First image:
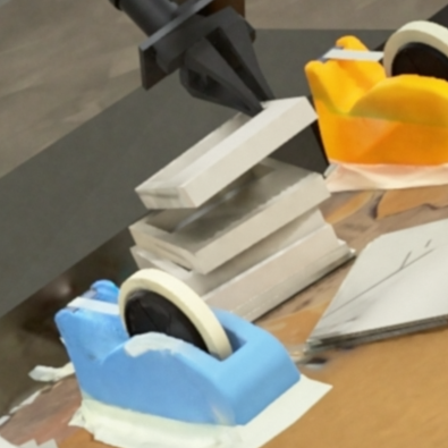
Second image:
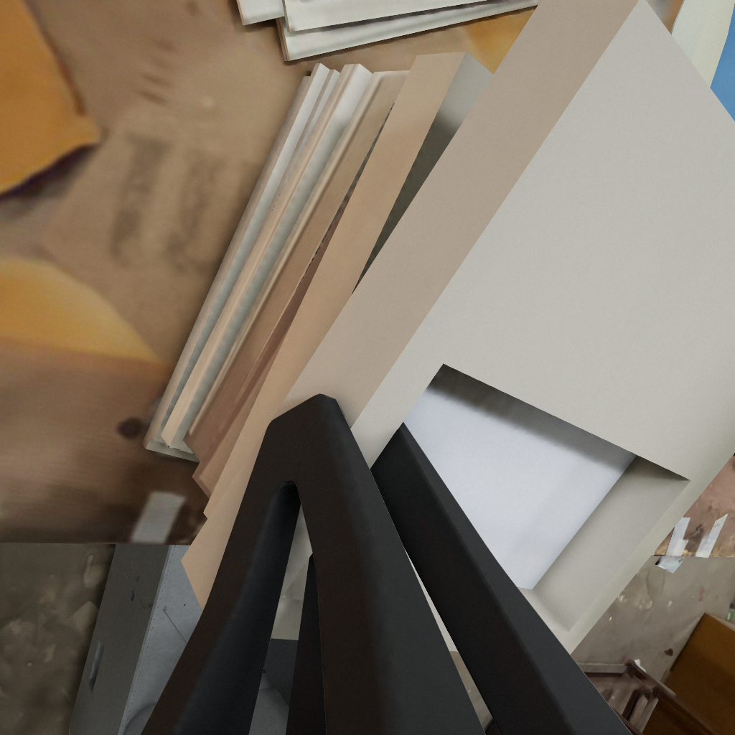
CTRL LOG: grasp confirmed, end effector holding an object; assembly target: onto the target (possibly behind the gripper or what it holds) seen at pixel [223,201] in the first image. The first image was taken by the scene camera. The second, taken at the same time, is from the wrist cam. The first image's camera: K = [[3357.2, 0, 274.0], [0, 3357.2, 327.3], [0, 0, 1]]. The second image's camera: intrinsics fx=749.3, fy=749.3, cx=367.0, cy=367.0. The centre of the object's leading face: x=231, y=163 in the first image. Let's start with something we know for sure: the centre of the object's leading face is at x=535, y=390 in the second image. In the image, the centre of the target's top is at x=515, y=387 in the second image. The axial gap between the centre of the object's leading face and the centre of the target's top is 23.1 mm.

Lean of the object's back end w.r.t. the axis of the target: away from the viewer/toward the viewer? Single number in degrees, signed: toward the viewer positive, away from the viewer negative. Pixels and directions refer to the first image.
-10
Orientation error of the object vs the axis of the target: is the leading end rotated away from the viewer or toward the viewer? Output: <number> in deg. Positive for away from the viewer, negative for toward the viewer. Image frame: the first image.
-10
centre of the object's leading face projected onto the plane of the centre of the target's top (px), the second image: x=471, y=360
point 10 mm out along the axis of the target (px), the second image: x=541, y=399
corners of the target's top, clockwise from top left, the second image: x=465, y=48, x=724, y=267, x=549, y=616, x=228, y=551
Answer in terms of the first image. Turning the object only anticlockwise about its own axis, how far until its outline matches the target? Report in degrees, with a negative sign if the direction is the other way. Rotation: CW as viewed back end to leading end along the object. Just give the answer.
1
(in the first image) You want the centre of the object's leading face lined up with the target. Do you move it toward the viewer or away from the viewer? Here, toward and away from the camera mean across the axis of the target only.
toward
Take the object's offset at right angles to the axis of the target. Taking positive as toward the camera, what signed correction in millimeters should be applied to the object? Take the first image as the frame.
+4.9 mm
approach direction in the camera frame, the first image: [0.39, 0.84, 0.38]
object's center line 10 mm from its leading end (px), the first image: x=224, y=153
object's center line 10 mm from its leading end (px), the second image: x=564, y=414
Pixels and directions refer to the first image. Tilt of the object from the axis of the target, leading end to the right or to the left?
right
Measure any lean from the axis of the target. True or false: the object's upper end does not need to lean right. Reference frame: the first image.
false
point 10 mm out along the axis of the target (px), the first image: x=218, y=190
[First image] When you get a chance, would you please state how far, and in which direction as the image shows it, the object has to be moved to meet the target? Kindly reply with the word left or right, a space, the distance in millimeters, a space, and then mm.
left 17.7 mm
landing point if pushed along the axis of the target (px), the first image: x=243, y=189
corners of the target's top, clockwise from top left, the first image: x=127, y=227, x=251, y=151, x=322, y=174, x=194, y=253
